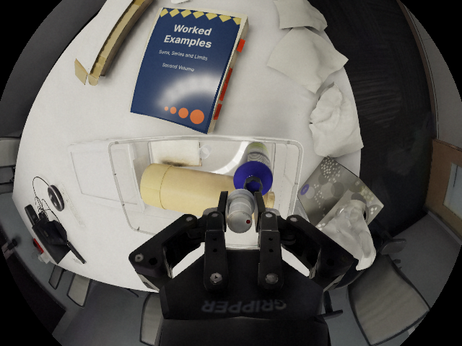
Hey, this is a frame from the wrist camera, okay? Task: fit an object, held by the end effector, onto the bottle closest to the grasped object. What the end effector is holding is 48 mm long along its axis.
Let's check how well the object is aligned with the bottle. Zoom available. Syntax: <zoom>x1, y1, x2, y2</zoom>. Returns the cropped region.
<zoom>180, 170, 280, 270</zoom>
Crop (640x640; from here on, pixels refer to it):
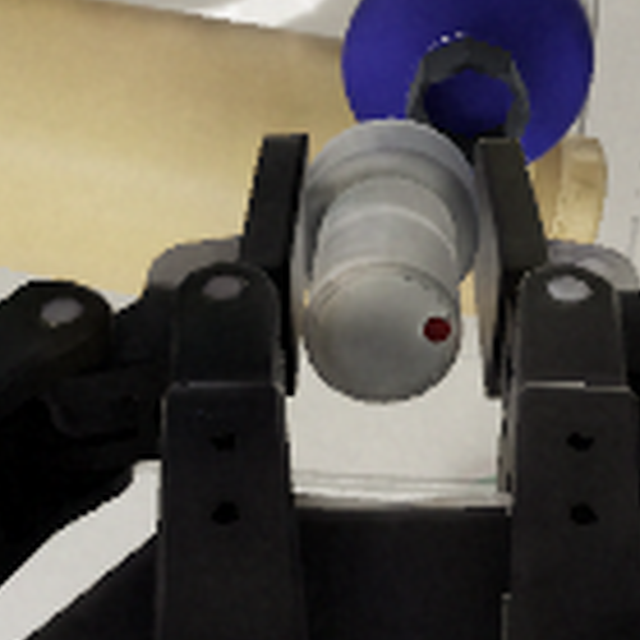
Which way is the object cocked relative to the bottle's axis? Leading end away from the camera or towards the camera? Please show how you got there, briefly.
Leading end at (389, 203)
30 mm back along its center line: (393, 277)
If it were straight, that would be at (379, 318)
The difference has a component of 37.9 px towards the camera
At about 6.03 px/mm, that's 37.9 / 6.03 = 6.3 mm
Its rear end leans asin(6.3 / 30) = 12° that way, so its leading end points away from the camera
So: Away
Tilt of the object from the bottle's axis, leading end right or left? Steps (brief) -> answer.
Leading end at (389, 203)
30 mm back along its center line: (393, 277)
If it were straight, that would be at (379, 318)
The difference has a component of 14.1 px right
At about 7.55 px/mm, that's 14.1 / 7.55 = 1.9 mm
Its rear end leans asin(1.9 / 30) = 4° that way, so its leading end points left
So: Left
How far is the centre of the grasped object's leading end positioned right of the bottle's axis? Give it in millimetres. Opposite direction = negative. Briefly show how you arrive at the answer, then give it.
Leading end at (389, 203), bottle at (468, 119)
Gap along the axis ≈ 29.5 mm
Pushed straight on, it lands at (395, 119)
Its miss has a component of 73.0 px left
Scale that way ≈ 5.48 px/mm
Offset = 73.0 / 5.48 = 13.3 mm
So: -13.3
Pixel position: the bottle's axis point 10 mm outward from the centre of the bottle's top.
(470, 144)
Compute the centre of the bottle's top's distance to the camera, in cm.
19.4 cm
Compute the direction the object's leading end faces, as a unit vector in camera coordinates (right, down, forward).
[0.04, -0.16, 0.99]
